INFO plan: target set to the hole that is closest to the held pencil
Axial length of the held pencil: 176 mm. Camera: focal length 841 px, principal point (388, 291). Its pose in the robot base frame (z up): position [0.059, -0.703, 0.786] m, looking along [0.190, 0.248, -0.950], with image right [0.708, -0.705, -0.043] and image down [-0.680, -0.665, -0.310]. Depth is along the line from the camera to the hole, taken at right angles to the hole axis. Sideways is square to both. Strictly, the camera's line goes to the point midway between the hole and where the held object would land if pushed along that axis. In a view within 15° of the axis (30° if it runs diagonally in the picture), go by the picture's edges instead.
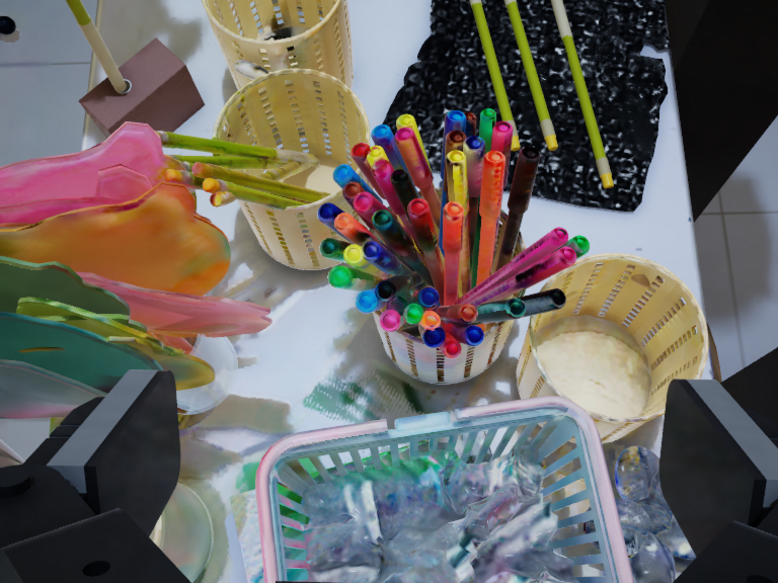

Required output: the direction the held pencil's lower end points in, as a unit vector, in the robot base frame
[-0.06, -0.04, -1.00]

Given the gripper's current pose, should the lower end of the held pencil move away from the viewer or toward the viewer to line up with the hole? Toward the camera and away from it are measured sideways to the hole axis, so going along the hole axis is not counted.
away

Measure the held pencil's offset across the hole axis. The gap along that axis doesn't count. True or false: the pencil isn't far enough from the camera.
True

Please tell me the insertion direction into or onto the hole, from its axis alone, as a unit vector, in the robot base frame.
[0.00, 0.00, -1.00]

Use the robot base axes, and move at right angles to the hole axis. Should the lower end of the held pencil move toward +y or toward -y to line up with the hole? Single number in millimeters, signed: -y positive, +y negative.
-2.5

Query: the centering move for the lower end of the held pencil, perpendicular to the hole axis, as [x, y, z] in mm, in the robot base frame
[2.1, 2.5, 0.0]

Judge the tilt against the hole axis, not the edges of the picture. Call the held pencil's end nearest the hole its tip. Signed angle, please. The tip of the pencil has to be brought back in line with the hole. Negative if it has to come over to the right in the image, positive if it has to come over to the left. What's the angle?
-3°

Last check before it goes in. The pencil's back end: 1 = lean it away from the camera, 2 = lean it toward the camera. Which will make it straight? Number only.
2

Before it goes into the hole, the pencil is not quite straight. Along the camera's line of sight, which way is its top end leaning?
Away from the camera

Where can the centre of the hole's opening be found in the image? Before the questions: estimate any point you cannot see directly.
(123, 86)

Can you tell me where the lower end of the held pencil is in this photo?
(121, 88)

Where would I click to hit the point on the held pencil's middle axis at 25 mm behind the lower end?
(107, 62)

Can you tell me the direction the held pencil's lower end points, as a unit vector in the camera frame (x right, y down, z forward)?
[0.03, 0.38, 0.93]

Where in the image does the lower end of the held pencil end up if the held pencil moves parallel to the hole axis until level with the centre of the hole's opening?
(123, 91)

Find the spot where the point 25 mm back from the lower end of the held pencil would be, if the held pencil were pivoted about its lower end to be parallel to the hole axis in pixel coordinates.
(106, 65)
